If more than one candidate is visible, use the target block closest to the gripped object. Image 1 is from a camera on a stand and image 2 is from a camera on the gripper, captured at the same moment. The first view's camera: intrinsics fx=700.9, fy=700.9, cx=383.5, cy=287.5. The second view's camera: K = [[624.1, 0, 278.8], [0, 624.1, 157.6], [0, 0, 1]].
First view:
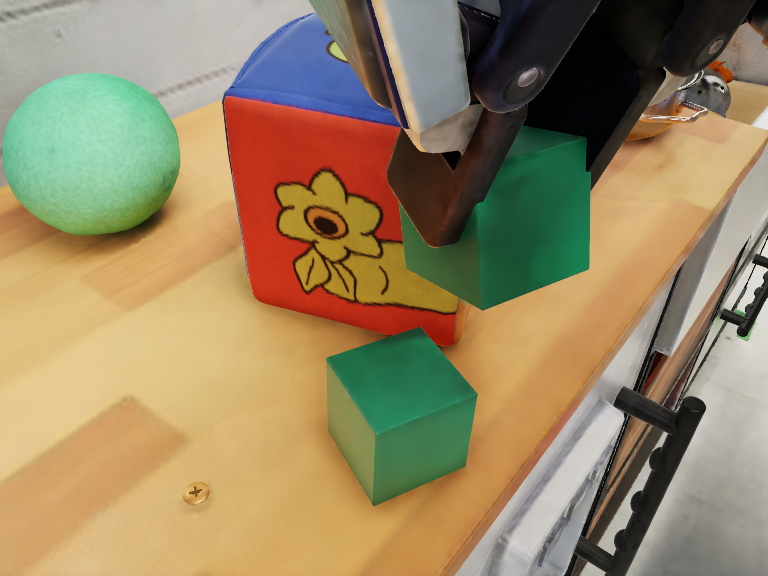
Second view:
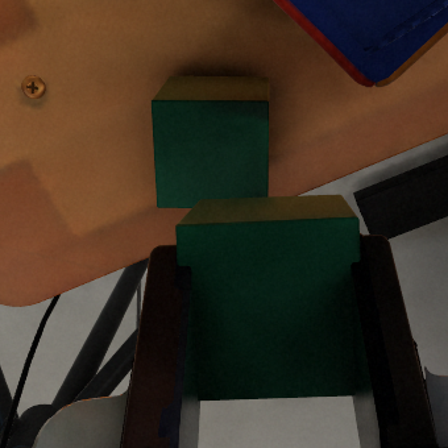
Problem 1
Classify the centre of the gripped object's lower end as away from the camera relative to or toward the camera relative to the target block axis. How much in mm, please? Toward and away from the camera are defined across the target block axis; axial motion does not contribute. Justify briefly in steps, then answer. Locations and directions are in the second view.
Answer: The second view: leading end at [273, 266], target block at [211, 156]
The first view: leading end at [494, 269], target block at [400, 374]
Let g be the gap along the axis, d the offset away from the second view's camera, and s the offset to the right in the second view
s ≈ 17.0 mm
In the second view it looks 18.6 mm out along the axis: 0.34 g + 0.93 d - 0.15 s = 18.6
In the first view it looks 24.9 mm out along the axis: 0.71 g - 0.64 d + 0.3 s = 24.9
Solving: g = 36.4 mm, d = 9.4 mm
Final answer: away, 9.4 mm

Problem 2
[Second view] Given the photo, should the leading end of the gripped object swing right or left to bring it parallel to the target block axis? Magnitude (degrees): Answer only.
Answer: left, 3°

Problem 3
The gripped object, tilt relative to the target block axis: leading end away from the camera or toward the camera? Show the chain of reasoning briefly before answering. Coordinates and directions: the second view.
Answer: Leading end at [273, 266]
20 mm back along its center line: [271, 294]
If it were straight, that would be at [273, 323]
The difference has a component of 26.2 px toward the camera
At about 4.94 px/mm, that's 26.2 / 4.94 = 5.3 mm
Its back end leans asin(5.3 / 20) = 15° that way, so its leading end points away from the camera
Final answer: away

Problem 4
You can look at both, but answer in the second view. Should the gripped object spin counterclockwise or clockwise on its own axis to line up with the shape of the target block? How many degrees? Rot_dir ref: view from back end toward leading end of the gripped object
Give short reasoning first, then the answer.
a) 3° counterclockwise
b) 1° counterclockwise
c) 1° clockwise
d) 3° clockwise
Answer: Across its leading end, its midline runs from [202, 269] to [344, 264]
Matched to the target block, that would run from [202, 265] to [344, 267]
So it's rolled about 3° counterclockwise
Final answer: d

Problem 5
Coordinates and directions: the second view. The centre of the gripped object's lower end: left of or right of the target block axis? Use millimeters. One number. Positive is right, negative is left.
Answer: +17.0

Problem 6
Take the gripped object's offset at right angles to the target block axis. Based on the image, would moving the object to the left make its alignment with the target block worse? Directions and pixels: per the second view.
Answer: No
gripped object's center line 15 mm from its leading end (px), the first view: [491, 205]
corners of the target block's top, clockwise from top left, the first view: [324, 356], [420, 324], [479, 394], [376, 434]
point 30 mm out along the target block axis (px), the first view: [406, 282]
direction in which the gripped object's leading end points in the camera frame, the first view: [0.11, 0.90, 0.42]
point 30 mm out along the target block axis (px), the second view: [198, 204]
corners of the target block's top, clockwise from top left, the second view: [149, 99], [269, 100], [268, 209], [156, 209]
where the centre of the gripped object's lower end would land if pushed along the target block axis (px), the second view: [272, 197]
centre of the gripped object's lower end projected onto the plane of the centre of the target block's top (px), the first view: [475, 383]
